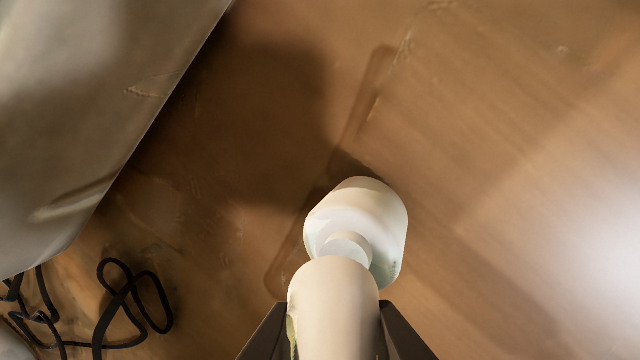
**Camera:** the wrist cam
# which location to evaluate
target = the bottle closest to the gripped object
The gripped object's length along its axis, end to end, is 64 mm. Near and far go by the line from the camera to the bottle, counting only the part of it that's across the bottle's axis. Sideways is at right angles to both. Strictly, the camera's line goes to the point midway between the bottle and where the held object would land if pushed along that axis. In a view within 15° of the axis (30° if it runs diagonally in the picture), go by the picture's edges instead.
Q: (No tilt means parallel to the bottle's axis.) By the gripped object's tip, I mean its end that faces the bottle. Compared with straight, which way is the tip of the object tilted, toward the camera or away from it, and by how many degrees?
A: Toward the camera, 2°
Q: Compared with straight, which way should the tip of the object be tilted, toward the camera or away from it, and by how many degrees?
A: Away from the camera, 2°
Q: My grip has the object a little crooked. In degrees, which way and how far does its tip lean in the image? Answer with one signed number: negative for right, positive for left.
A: 15°
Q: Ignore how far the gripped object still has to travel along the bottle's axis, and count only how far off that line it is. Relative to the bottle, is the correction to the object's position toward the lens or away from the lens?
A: Toward the lens
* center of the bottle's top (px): [342, 262]
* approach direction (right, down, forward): [0.26, -0.20, 0.94]
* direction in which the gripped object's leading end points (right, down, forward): [0.03, -0.34, 0.94]
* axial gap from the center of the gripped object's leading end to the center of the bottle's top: 14 mm
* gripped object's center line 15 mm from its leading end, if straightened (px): [318, 321]
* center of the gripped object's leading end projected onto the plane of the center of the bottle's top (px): [343, 271]
